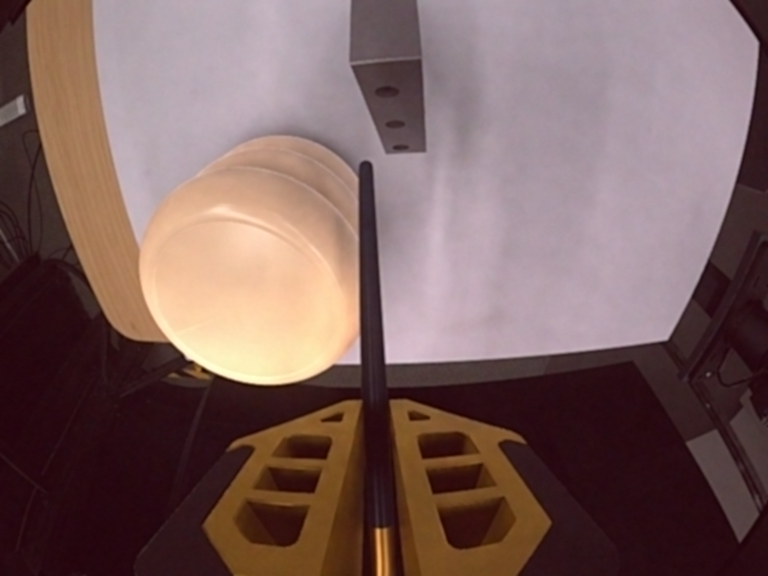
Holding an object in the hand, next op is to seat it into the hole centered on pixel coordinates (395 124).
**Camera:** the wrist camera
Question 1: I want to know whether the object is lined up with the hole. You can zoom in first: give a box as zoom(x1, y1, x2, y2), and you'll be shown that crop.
zoom(290, 70, 450, 230)
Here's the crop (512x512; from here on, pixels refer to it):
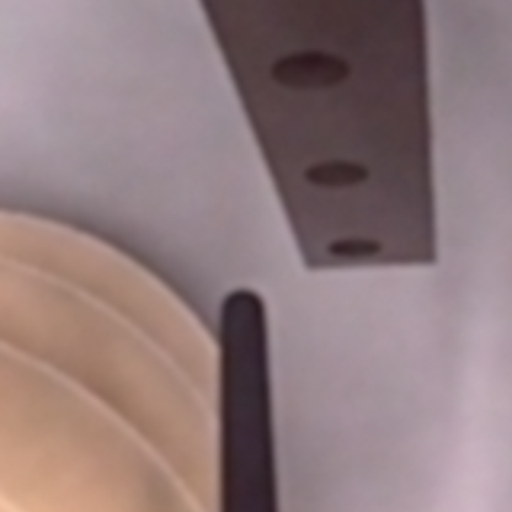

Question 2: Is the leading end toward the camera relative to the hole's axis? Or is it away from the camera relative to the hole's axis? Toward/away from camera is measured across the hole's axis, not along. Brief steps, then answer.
Leading end at (242, 291), hole at (336, 174)
Gap along the axis ≈ 13.4 mm
Pushed straight in, it lands at (240, 165)
Its miss has a component of 11.7 px toward the camera
Scale that way ≈ 4.18 px/mm
Offset = 11.7 / 4.18 = 2.8 mm
Answer: Toward

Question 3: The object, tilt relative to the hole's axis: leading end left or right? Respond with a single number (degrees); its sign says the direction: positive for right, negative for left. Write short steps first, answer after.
Leading end at (242, 291)
10 mm back along its center line: (245, 388)
If it were straight, that would be at (243, 393)
The difference has a component of 2.3 px right
At about 10.9 px/mm, that's 2.3 / 10.9 = 0.2 mm
Its rear end leans asin(0.2 / 10) = 1° that way, so its leading end points left
Answer: -1

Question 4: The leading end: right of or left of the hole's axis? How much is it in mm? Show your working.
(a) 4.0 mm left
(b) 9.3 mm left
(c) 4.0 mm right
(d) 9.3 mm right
Leading end at (242, 291), hole at (336, 174)
Gap along the axis ≈ 13.4 mm
Pushed straight in, it lands at (240, 165)
Its miss has a component of 95.5 px left
Scale that way ≈ 10.22 px/mm
Offset = 95.5 / 10.22 = 9.3 mm
Answer: b

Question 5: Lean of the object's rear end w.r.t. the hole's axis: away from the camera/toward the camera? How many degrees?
Toward, 8°

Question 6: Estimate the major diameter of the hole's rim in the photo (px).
65 px

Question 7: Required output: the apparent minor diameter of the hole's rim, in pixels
26 px

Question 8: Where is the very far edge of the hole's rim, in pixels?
(335, 187)

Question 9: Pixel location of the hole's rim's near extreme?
(337, 161)

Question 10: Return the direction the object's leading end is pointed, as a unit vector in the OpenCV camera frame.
[-0.04, -0.99, 0.11]

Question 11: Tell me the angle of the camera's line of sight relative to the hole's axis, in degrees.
65°

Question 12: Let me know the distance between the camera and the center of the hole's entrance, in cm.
11.4 cm
